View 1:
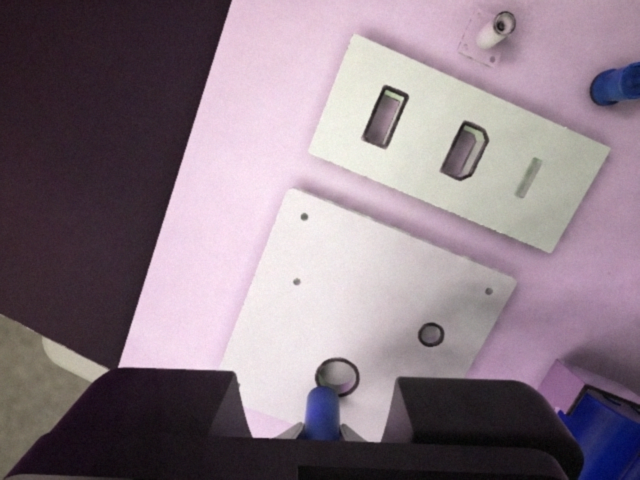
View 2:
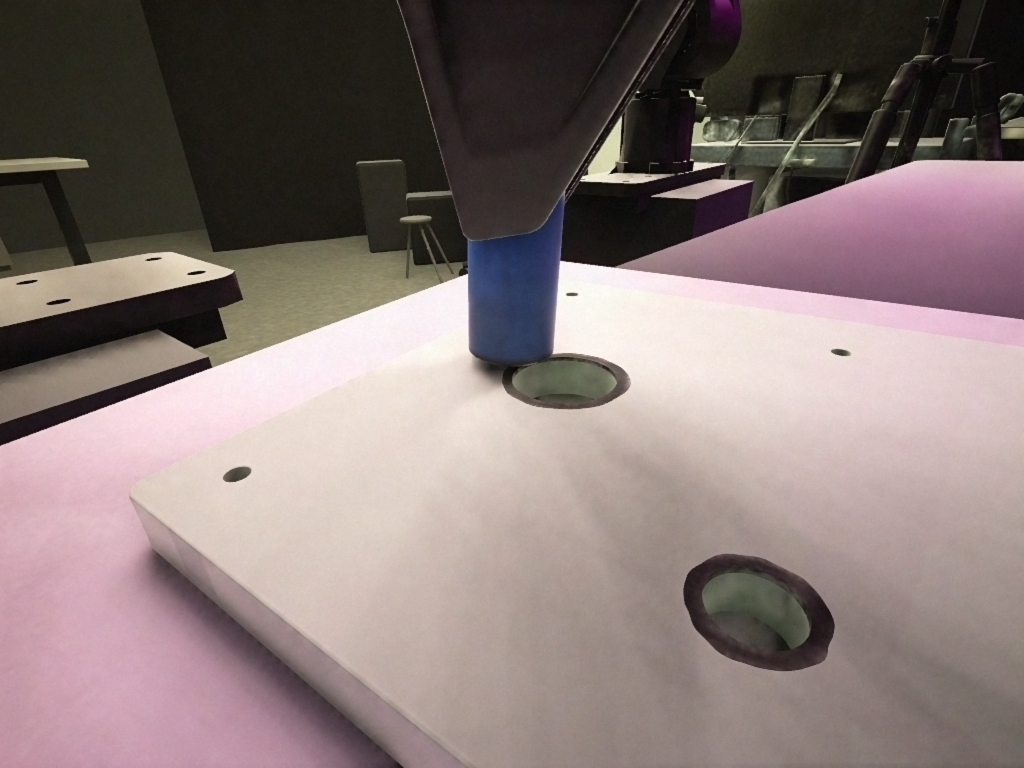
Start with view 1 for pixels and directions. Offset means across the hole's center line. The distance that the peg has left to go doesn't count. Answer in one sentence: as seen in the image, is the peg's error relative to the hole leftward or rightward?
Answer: Its error is leftward.
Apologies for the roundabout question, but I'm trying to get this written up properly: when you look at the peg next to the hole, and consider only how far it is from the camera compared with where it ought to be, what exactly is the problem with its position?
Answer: It's too far from the camera
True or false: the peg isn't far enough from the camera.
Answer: False
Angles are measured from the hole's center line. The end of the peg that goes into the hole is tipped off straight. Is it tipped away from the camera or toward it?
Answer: away
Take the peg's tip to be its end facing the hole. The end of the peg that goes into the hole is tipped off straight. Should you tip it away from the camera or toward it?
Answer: toward
